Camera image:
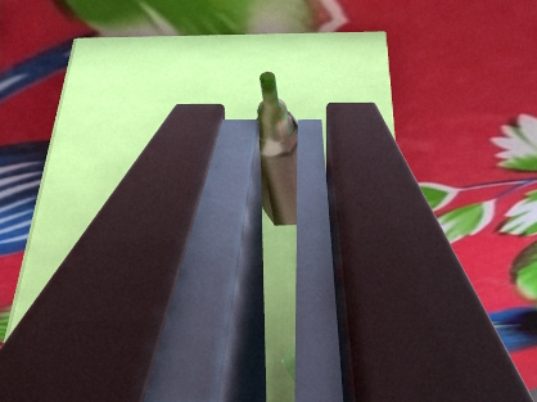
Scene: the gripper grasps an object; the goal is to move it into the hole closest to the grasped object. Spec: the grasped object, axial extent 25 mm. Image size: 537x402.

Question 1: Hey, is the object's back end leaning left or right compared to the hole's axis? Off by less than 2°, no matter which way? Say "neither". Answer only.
neither

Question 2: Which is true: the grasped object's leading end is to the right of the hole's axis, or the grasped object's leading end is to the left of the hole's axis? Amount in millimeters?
Left, 1.0 mm

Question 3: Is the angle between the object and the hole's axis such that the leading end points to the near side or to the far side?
Far side

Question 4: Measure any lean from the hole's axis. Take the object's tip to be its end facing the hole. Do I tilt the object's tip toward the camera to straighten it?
Yes.

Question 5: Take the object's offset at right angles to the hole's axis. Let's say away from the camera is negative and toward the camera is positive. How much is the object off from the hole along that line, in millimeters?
-4.9 mm

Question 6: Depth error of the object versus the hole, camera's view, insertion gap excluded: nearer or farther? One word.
farther

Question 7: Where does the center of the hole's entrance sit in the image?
(307, 361)

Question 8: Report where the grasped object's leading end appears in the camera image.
(286, 209)

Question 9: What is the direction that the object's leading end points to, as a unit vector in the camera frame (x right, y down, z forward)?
[0.04, 0.49, 0.87]

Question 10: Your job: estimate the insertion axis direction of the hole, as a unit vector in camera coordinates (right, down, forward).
[0.03, 0.61, 0.79]

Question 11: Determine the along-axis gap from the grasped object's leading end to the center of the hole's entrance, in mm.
27.6 mm

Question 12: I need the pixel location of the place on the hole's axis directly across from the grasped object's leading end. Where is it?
(300, 252)

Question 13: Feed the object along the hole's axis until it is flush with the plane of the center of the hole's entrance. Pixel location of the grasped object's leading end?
(296, 324)
